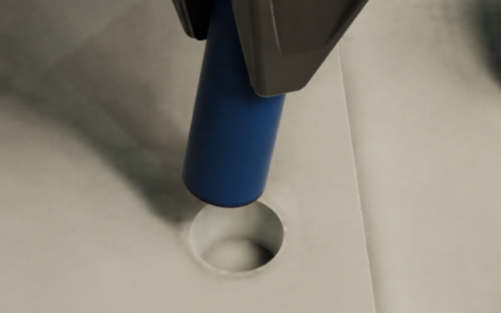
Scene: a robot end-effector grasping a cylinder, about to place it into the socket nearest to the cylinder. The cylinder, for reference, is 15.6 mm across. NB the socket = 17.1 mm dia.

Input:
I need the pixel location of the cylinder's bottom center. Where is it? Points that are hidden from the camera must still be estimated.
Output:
(223, 179)
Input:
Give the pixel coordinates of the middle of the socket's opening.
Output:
(237, 233)
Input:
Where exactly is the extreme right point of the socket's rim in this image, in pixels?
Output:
(283, 233)
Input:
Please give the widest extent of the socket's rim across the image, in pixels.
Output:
92
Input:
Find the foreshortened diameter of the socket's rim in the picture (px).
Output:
74
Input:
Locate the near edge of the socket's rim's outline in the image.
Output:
(237, 271)
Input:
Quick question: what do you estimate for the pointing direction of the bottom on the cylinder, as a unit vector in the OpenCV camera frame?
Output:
[-0.17, 0.70, 0.70]
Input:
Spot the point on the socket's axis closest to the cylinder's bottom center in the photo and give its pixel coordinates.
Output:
(236, 189)
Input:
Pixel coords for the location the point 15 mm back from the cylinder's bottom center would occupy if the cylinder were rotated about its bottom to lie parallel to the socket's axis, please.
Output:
(223, 128)
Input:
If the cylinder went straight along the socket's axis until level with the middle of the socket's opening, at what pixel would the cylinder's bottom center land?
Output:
(224, 223)
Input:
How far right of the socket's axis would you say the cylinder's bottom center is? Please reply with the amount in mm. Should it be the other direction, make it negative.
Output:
-2.3
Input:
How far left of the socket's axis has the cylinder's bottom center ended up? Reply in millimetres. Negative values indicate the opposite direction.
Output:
+2.3
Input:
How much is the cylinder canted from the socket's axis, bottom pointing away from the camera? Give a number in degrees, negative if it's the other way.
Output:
-7
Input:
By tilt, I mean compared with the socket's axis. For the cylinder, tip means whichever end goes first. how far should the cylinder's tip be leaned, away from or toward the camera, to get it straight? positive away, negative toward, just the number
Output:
+7°
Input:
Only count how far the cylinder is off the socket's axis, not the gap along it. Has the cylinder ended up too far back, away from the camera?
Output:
Yes
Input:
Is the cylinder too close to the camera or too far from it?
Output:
Too far
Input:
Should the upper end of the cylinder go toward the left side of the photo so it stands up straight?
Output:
Yes
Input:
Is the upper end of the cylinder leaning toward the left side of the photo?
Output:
No
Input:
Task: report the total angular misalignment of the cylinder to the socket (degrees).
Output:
11
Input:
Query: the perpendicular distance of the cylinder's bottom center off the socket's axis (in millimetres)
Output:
3.4
